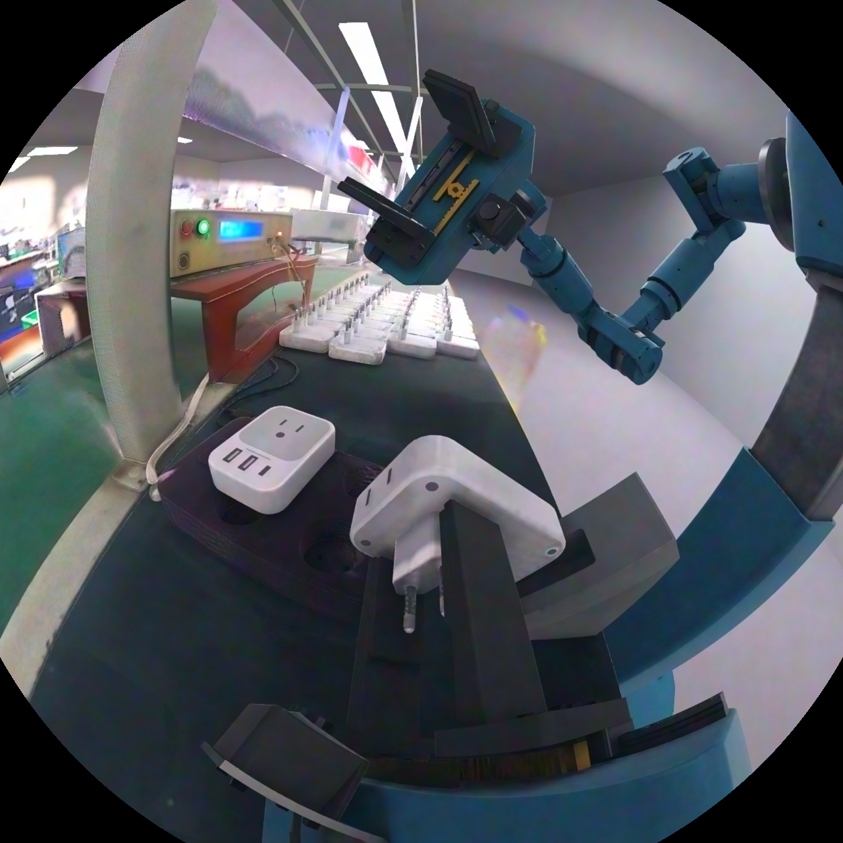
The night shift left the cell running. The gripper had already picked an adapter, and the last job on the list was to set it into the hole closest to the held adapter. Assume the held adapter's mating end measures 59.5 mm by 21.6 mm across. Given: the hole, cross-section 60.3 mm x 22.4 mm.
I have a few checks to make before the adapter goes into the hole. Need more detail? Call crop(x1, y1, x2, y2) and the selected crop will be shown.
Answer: crop(310, 350, 650, 690)
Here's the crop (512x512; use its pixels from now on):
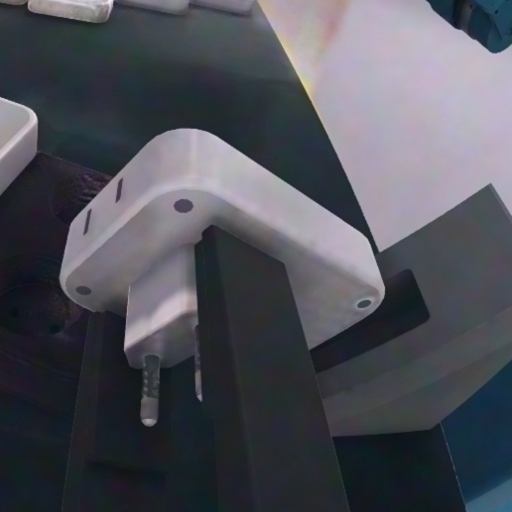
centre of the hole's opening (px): (345, 330)
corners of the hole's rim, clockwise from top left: (270, 336), (409, 265), (431, 319), (280, 388)
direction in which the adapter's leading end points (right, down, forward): [0.79, 0.52, 0.33]
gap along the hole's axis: 16 mm
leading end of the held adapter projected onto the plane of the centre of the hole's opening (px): (341, 328)
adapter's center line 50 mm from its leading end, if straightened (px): (233, 263)
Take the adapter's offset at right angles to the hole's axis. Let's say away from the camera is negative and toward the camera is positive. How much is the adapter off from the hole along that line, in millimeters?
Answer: -2 mm
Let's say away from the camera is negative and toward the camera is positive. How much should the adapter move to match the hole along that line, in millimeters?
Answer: +2 mm
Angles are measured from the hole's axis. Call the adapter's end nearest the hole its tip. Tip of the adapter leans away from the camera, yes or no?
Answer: No
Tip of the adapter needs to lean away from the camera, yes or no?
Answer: Yes
